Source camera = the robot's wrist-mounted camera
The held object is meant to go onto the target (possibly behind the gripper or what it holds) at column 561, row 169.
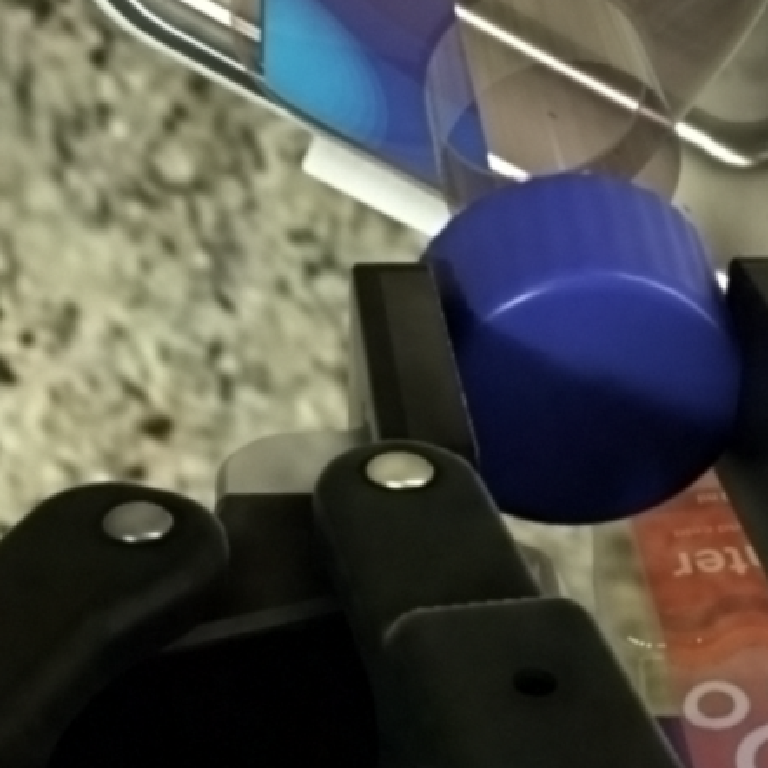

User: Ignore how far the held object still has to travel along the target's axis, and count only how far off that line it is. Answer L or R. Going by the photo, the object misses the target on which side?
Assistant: L
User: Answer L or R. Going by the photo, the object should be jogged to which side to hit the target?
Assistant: R
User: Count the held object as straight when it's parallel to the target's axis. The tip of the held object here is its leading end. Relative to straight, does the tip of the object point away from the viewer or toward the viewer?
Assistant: toward
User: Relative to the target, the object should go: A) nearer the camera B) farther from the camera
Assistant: A
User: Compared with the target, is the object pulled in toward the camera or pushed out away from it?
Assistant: Pushed out
